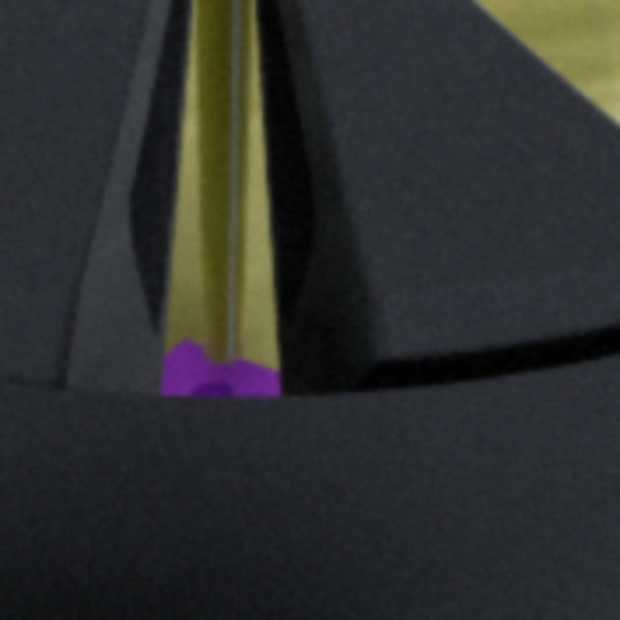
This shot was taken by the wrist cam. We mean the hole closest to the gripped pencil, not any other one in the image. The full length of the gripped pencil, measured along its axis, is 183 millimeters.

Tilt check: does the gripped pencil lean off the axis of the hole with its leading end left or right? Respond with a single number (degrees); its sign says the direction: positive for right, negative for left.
-4
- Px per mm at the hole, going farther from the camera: 3.2
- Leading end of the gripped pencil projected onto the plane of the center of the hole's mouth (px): [230, 392]
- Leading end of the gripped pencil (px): [222, 349]
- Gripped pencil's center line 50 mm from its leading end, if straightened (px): [191, 157]
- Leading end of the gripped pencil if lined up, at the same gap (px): [204, 352]
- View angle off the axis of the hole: 43°
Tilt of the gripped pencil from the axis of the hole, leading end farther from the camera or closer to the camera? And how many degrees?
Farther, 16°
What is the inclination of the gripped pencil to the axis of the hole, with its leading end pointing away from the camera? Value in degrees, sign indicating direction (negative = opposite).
16
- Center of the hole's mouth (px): [212, 394]
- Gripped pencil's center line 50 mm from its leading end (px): [223, 208]
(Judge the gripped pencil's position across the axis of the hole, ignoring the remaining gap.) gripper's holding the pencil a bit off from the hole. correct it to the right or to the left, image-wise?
to the left
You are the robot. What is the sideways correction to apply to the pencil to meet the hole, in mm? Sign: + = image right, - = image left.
-3.5 mm
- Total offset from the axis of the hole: 3.5 mm
